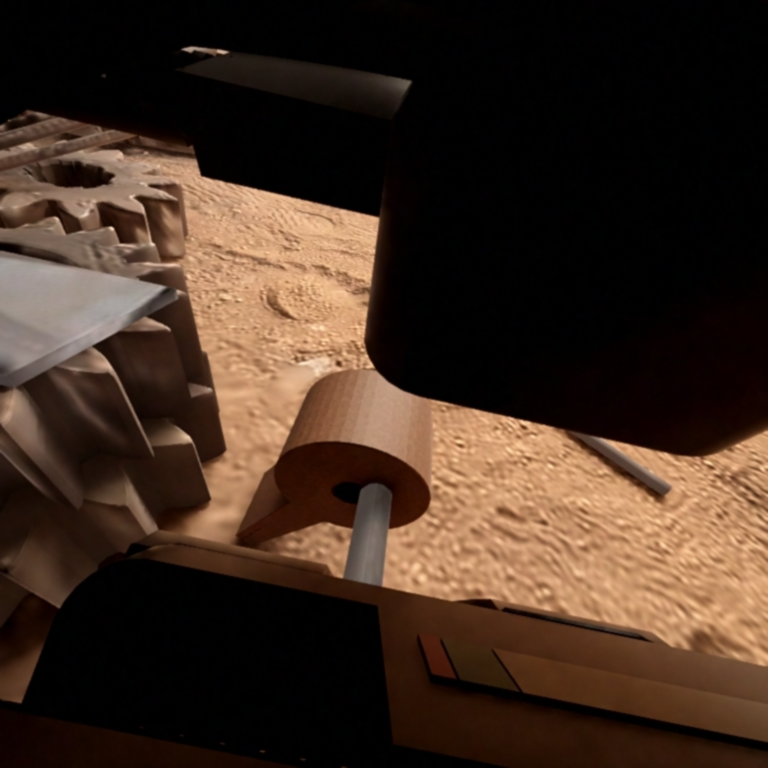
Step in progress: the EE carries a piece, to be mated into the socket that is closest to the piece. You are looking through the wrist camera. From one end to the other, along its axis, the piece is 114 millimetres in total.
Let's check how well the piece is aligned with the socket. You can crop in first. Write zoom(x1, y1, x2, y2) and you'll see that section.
zoom(270, 460, 450, 640)
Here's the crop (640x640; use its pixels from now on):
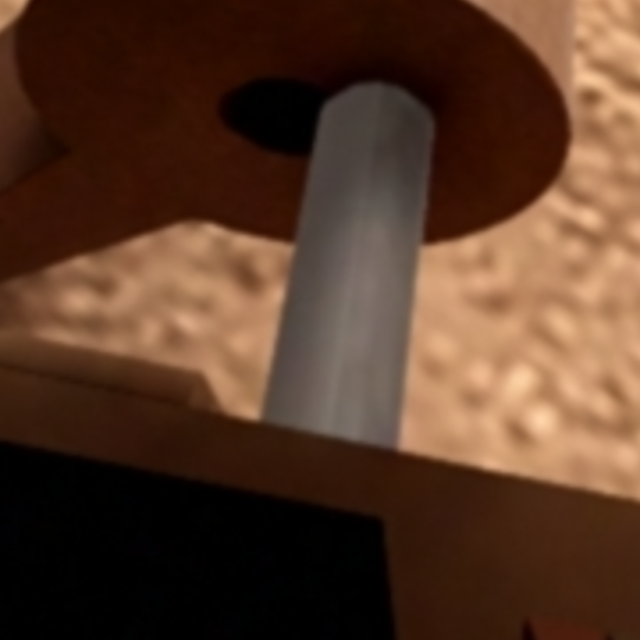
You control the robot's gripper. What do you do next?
Tilt the piece's rear end 8 degrees farther from the camera, pivoting on its leading end. Move the piece 9.8 mm left and 4.9 mm farther from the camera. Then push it straight in.
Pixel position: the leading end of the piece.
(376, 120)
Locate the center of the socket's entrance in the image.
(287, 118)
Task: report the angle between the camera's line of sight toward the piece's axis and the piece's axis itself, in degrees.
52
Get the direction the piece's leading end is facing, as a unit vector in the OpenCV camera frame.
[0.11, -0.55, 0.83]
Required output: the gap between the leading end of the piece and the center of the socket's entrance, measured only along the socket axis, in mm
1.0
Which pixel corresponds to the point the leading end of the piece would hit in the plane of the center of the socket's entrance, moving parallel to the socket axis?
(377, 113)
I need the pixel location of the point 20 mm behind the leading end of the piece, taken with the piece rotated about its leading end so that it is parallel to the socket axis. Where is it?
(346, 303)
